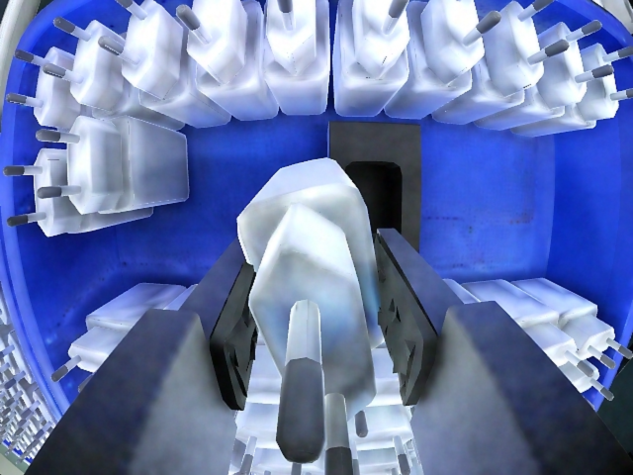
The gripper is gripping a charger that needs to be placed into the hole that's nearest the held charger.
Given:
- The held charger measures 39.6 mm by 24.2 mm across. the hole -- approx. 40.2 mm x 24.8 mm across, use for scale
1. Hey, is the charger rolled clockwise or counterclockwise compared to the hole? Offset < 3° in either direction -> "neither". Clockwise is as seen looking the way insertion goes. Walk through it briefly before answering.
Across its leading end, its midline runs from [284, 220] to [347, 206]
Matched to the hole, that would run from [283, 214] to [348, 213]
So it's rolled about 12° counterclockwise
Answer: counterclockwise
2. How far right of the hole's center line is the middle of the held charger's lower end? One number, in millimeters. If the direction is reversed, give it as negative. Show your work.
Leading end at [315, 213], hole at [373, 208]
Gap along the axis ≈ 13.0 mm
Pushed straight in, it lands at [316, 210]
Its miss has a component of 57.5 px left
Scale that way ≈ 2.39 px/mm
Offset = 57.5 / 2.39 = 24.1 mm
Answer: -24.1
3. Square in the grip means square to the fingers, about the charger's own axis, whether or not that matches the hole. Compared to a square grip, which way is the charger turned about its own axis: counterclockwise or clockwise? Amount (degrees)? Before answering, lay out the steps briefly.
Across its leading end, its midline runs from [284, 220] to [347, 206]
Square in the fingers, that would run from [283, 214] to [348, 213]
So it's rolled about 12° counterclockwise
Answer: counterclockwise, 12°
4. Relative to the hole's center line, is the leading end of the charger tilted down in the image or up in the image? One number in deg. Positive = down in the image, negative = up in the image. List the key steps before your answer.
Leading end at [315, 213]
50 mm back along its center line: [318, 280]
If it were straight, that would be at [312, 239]
The difference has a component of 42.6 px down in the image
At about 4.74 px/mm, that's 42.6 / 4.74 = 9.0 mm
Its rear end leans asin(9.0 / 50) = 10° that way, so its leading end points up in the image
Answer: -10
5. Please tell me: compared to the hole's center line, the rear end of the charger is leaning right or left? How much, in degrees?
right, 1°
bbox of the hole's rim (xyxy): [343, 160, 402, 256]
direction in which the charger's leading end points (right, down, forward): [-0.01, -0.36, 0.93]
